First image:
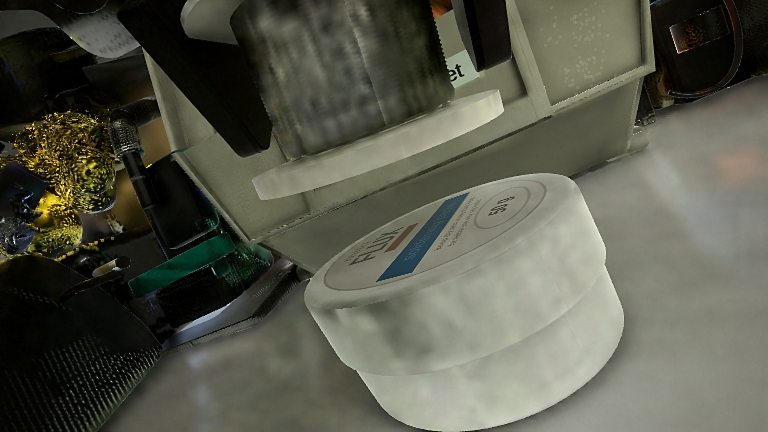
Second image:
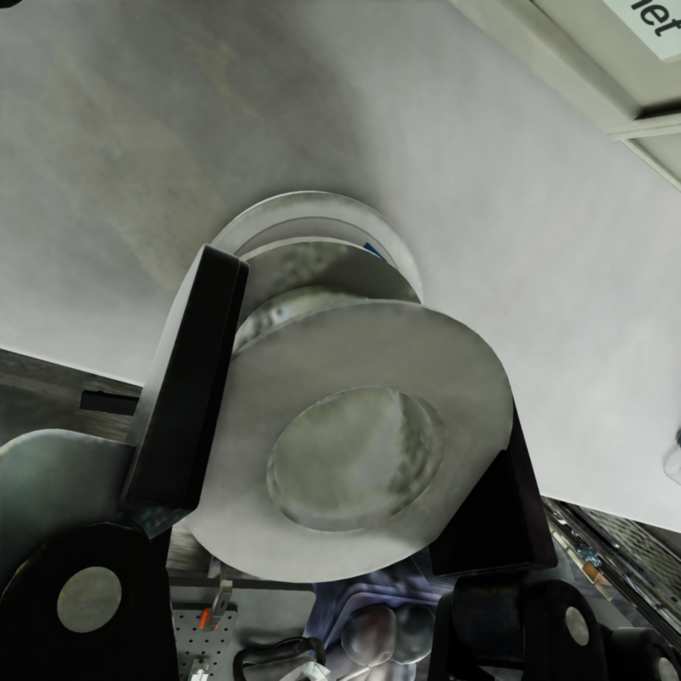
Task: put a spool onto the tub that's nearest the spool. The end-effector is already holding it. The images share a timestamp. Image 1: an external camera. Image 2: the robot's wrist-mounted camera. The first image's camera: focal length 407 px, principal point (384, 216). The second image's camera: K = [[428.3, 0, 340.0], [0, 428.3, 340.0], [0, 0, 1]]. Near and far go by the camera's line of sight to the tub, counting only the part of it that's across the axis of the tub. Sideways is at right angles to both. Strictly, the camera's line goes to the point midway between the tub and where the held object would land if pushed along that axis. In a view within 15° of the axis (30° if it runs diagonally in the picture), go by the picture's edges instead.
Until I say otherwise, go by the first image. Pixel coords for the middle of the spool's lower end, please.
(378, 151)

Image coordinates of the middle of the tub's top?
(428, 227)

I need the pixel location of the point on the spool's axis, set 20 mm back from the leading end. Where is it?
(345, 59)

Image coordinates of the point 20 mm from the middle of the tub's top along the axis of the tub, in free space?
(393, 147)

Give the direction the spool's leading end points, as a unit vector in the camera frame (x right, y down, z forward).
[0.34, 0.91, 0.24]

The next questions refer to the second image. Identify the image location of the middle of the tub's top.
(313, 321)

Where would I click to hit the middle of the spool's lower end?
(311, 357)

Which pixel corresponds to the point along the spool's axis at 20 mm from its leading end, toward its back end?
(336, 406)

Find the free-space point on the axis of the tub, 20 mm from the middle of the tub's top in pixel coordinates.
(329, 346)

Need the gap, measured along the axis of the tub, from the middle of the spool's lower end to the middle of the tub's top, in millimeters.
20.5

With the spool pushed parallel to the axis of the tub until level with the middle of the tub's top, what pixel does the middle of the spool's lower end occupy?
(297, 330)

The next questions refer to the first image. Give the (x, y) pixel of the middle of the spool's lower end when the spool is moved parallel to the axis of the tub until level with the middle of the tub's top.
(416, 236)

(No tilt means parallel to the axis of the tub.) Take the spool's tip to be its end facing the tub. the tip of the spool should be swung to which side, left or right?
right

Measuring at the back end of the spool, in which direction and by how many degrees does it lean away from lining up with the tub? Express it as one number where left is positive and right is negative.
-4.4°

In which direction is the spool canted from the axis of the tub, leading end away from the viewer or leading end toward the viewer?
away

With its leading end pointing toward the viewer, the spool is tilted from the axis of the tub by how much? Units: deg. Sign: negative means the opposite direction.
-4.8

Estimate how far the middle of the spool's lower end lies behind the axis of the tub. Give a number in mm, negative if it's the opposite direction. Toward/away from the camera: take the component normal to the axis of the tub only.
-3.3

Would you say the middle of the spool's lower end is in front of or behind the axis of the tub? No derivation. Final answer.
in front

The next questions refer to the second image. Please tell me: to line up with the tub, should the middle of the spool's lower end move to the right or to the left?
right

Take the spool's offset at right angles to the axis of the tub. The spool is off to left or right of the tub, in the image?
Left
